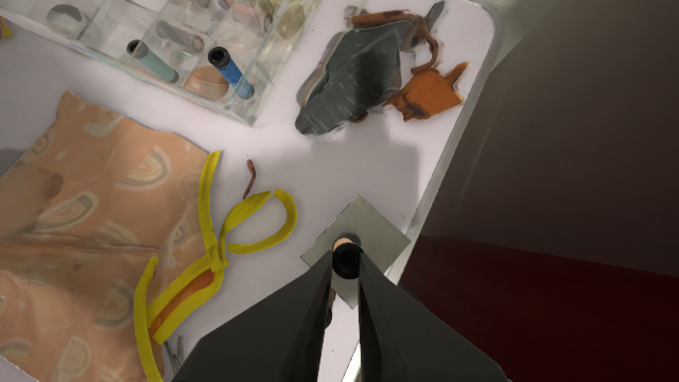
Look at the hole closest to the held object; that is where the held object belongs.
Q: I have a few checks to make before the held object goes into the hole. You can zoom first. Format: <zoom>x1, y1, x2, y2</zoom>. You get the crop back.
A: <zoom>290, 180, 400, 290</zoom>
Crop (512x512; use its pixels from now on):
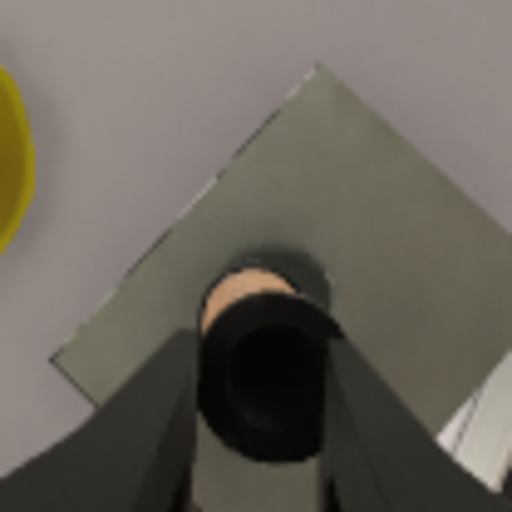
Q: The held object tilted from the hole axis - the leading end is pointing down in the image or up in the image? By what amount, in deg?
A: 1 degree down
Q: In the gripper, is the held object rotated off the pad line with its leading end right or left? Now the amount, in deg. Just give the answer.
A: 1 degree left
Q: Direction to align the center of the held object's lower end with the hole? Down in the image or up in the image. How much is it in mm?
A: 1 mm up
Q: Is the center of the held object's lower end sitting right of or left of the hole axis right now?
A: left
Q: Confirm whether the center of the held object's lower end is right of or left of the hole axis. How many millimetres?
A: 4 mm left
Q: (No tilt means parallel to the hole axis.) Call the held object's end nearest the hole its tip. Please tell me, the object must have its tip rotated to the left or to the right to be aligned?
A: To the right.
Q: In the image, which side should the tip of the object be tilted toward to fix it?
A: Right
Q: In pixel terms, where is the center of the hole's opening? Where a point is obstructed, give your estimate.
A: [273, 310]
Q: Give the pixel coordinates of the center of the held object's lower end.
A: [252, 318]
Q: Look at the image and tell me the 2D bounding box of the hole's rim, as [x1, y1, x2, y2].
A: [206, 242, 339, 380]
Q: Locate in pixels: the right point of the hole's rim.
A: [340, 311]
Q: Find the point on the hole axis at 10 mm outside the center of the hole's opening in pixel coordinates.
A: [273, 317]
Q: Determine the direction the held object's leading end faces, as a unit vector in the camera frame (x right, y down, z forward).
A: [0.00, 0.18, 0.98]
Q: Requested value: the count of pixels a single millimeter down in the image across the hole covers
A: 6.0
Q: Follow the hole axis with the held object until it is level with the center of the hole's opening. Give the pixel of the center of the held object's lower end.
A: [252, 315]
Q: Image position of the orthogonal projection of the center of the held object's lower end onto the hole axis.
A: [273, 313]
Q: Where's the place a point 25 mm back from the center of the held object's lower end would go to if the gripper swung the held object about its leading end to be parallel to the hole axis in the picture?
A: [250, 339]
